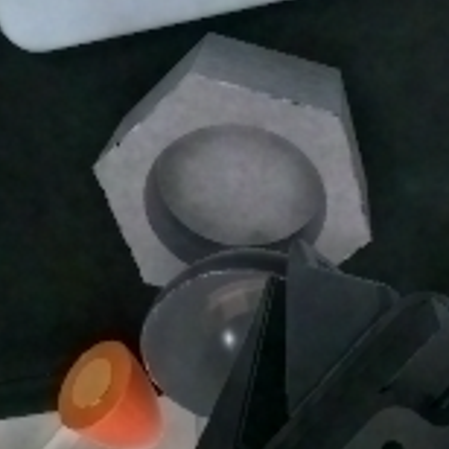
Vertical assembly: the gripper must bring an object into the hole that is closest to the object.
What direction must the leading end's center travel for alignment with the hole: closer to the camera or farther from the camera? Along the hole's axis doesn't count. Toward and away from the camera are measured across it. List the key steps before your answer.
Leading end at (258, 285), hole at (235, 205)
Gap along the axis ≈ 7.8 mm
Pushed straight in, it lands at (261, 268)
Its miss has a component of 57.1 px farther from the camera
Scale that way ≈ 3.06 px/mm
Offset = 57.1 / 3.06 = 18.7 mm
Answer: Closer
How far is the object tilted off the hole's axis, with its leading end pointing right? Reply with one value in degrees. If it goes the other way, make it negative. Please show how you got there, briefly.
Leading end at (258, 285)
10 mm back along its center line: (255, 310)
If it were straight, that would be at (255, 309)
The difference has a component of 0.1 px left
At about 3.89 px/mm, that's 0.1 / 3.89 = 0.0 mm
Its rear end leans asin(0.0 / 10) = 0° that way
Answer: 0
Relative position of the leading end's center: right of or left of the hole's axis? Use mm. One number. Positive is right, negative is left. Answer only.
10.0
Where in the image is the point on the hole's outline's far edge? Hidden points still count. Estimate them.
(223, 278)
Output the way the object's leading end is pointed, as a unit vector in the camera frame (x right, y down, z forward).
[0.03, -0.53, 0.85]
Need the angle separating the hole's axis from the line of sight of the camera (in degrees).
32°
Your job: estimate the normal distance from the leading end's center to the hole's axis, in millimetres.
21.2 mm
